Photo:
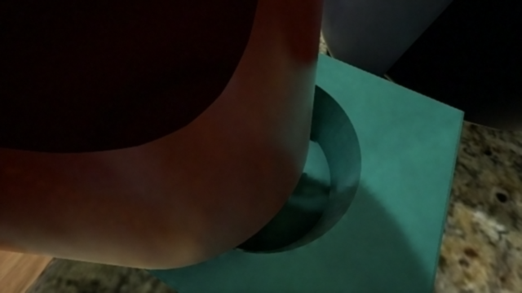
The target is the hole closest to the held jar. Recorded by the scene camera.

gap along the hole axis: 9.1 mm
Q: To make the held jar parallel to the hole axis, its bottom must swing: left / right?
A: left
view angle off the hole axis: 24.8 deg
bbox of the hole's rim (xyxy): [161, 68, 361, 253]
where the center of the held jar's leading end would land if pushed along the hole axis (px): (199, 153)
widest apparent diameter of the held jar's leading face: 229 px
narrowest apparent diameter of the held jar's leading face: 175 px
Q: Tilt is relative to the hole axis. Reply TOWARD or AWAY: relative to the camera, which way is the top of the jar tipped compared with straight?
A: AWAY
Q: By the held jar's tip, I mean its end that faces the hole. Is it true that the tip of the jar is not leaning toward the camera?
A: No
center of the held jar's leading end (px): (193, 142)
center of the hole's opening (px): (262, 144)
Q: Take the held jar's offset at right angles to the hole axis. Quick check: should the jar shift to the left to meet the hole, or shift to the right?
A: It should shift to the right.
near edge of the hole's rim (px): (290, 250)
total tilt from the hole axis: 12.7 deg
